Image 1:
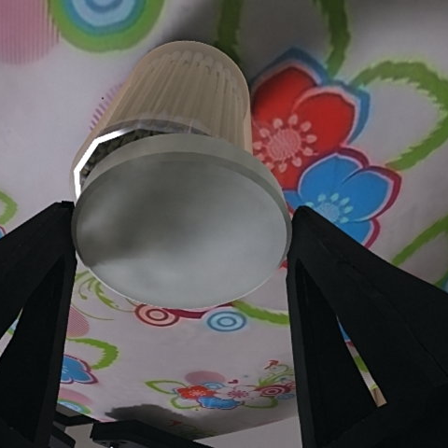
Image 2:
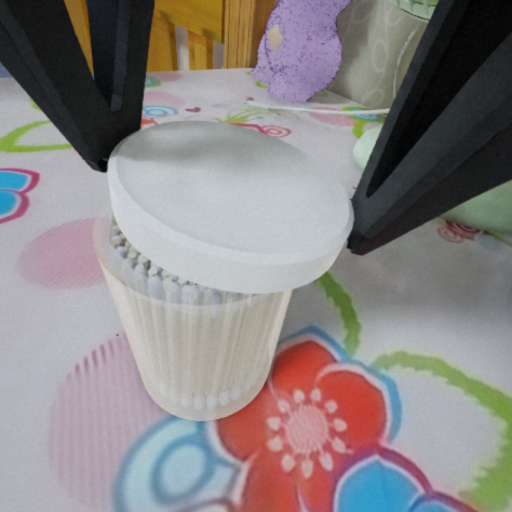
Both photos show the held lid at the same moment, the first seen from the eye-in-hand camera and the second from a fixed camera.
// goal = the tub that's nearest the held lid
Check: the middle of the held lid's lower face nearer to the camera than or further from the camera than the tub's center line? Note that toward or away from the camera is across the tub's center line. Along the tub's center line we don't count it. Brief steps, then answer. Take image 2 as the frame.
Image 2: leading end at (235, 205), tub at (206, 220)
Image 1: leading end at (182, 224), tub at (158, 204)
Let g be the gap along the axis, d the offset away from image 2's camera, and s the offset to the right in image 2
s ≈ 7.1 mm
In image 2 it looks 3.8 mm out along the axis: 0.8 g + 0.6 d - 0.03 s = 3.8
In image 1 it looks 3.5 mm out along the axis: 0.65 g - 0.66 d - 0.36 s = 3.5
Solving: g = 6.8 mm, d = -2.4 mm
Answer: Nearer
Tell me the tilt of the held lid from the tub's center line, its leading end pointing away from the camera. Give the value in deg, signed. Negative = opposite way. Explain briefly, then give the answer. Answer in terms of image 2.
If it were straight, the held lid would be seen about 56° from end-on
It's seen about 55° from end-on
Its back end leans 56 - 55 = 1° nearer to the camera, so its leading end points further from the camera
Answer: +1
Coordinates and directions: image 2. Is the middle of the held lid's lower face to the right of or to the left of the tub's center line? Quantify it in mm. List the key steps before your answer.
Leading end at (235, 205), tub at (206, 220)
Gap along the axis ≈ 6.9 mm
Pushed straight on, it lands at (233, 227)
Its miss has a component of 27.3 px to the right
Scale that way ≈ 3.84 px/mm
Offset = 27.3 / 3.84 = 7.1 mm
Answer: 7.1 mm right
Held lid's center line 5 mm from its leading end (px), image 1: (182, 237)
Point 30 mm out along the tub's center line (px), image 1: (135, 287)
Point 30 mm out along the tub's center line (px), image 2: (206, 98)
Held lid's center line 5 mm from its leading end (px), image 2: (239, 188)
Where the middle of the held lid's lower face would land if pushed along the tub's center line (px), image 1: (185, 207)
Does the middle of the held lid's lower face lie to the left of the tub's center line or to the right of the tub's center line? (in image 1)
Right
